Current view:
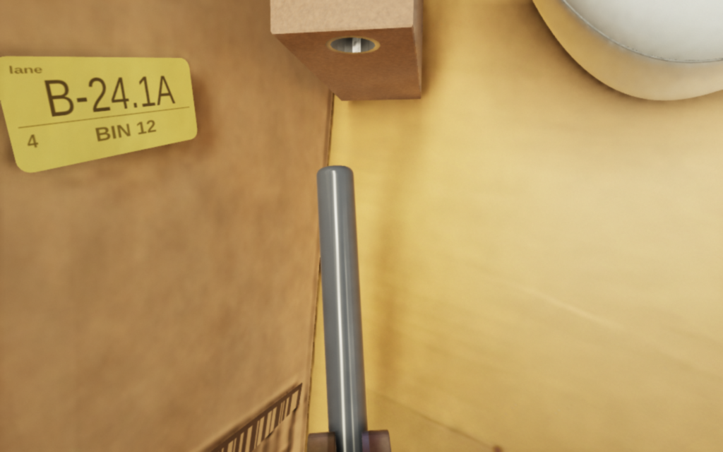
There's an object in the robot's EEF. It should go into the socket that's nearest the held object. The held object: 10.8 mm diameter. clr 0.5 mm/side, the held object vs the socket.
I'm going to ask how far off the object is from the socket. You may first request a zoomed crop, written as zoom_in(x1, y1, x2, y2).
zoom_in(160, 0, 500, 340)
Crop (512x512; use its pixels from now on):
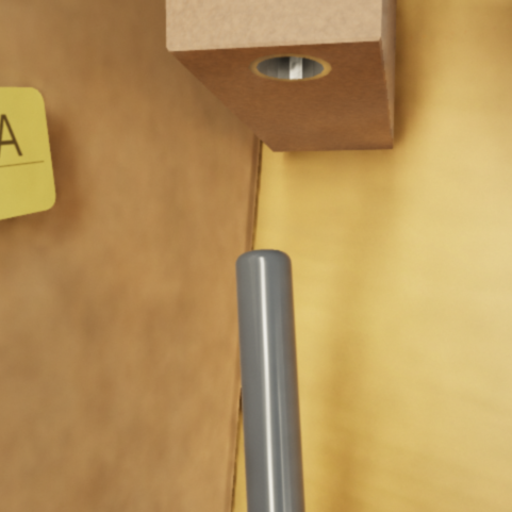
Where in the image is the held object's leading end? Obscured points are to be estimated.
(263, 253)
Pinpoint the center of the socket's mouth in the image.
(290, 68)
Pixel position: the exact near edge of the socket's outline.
(291, 56)
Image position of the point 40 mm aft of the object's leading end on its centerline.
(274, 463)
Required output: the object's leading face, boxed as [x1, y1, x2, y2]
[235, 246, 291, 260]
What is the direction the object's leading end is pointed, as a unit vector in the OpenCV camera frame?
[-0.06, -0.99, 0.10]
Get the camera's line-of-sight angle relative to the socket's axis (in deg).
72 degrees
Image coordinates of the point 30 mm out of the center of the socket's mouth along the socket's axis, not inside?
(288, 238)
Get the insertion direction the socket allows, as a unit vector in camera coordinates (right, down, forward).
[0.01, -1.00, -0.09]
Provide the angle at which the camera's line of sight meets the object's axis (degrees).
76 degrees
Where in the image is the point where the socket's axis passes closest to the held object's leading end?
(288, 252)
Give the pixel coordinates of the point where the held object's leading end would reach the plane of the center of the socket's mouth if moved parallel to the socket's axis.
(263, 79)
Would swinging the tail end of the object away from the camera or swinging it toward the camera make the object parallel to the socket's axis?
Away
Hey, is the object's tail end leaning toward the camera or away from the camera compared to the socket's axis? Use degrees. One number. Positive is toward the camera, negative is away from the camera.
11
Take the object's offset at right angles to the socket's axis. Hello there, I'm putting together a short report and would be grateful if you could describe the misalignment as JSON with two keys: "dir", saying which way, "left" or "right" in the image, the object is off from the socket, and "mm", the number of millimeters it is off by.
{"dir": "left", "mm": 5}
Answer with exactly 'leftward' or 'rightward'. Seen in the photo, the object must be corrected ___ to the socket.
rightward
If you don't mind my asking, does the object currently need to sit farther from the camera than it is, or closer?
closer
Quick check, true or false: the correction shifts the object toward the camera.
True
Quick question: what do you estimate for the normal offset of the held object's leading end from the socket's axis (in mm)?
8 mm
